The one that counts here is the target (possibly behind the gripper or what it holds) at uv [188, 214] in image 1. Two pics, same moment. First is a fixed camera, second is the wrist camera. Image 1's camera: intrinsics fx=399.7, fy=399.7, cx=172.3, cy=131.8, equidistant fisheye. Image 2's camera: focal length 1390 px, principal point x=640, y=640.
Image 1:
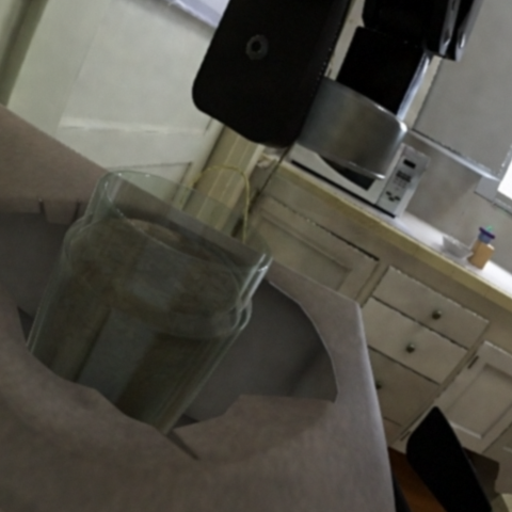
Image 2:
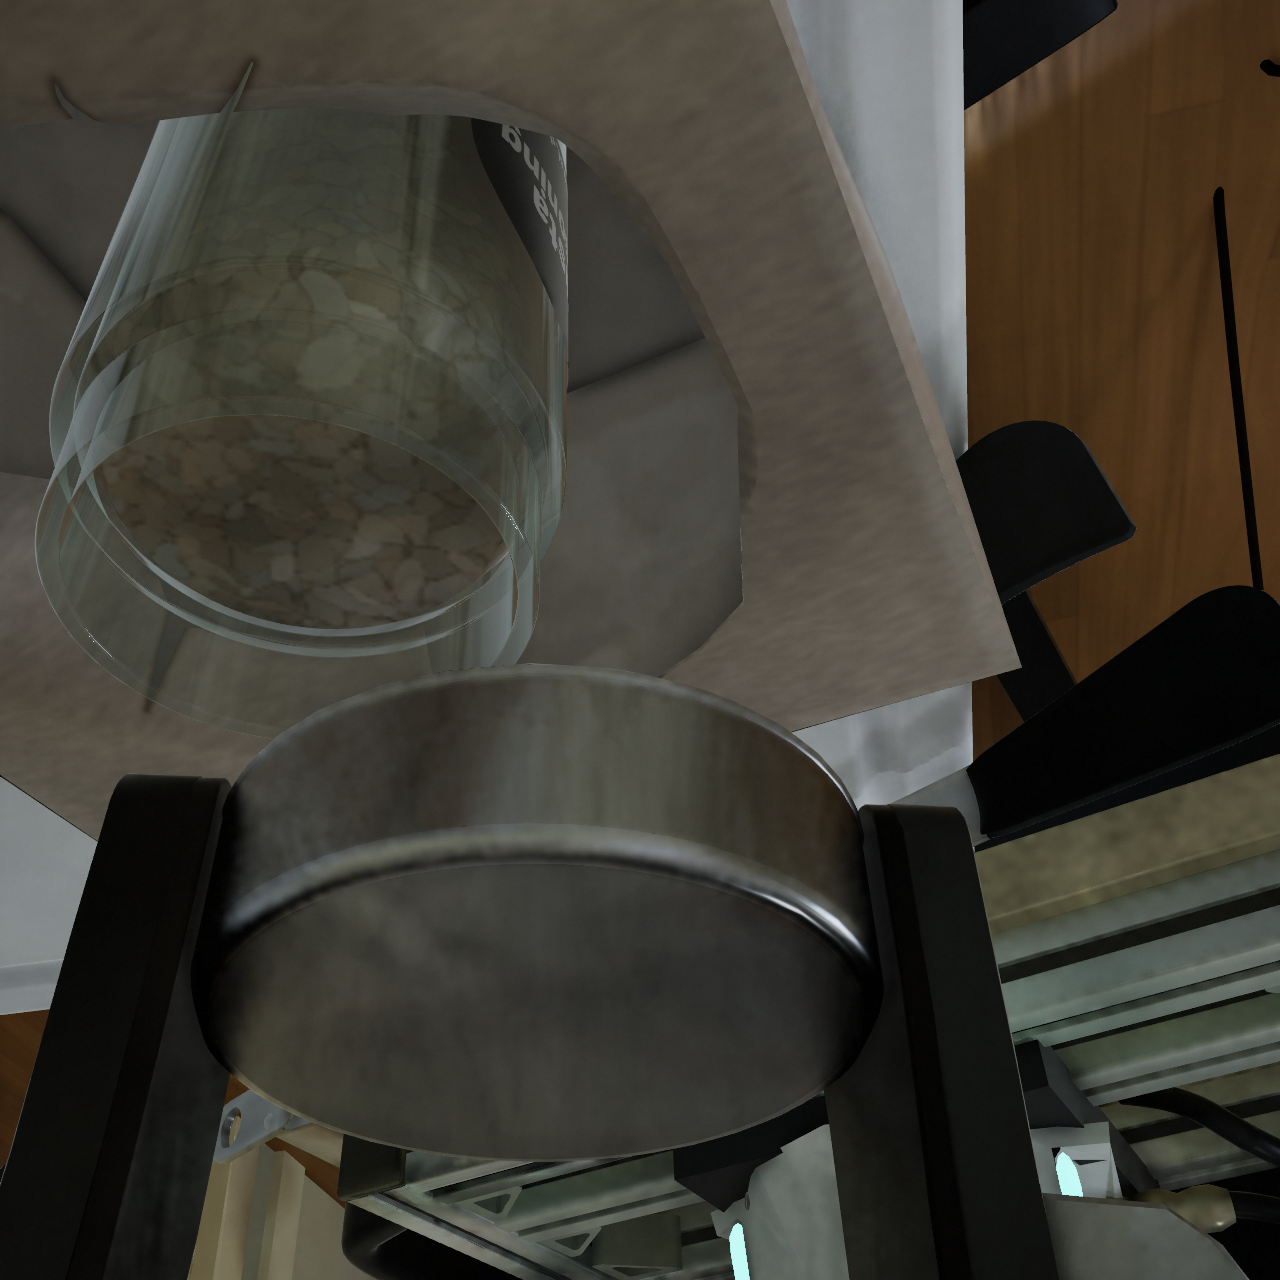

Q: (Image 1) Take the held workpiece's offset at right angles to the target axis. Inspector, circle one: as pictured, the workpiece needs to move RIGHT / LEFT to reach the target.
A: Left
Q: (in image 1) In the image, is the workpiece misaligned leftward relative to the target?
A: No
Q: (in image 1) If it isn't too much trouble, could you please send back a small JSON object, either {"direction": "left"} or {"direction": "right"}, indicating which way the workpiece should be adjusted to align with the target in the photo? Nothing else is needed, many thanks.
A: {"direction": "left"}
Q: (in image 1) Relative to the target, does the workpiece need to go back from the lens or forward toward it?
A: Forward toward the lens, 15 mm.
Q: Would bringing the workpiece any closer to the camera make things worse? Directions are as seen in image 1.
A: No
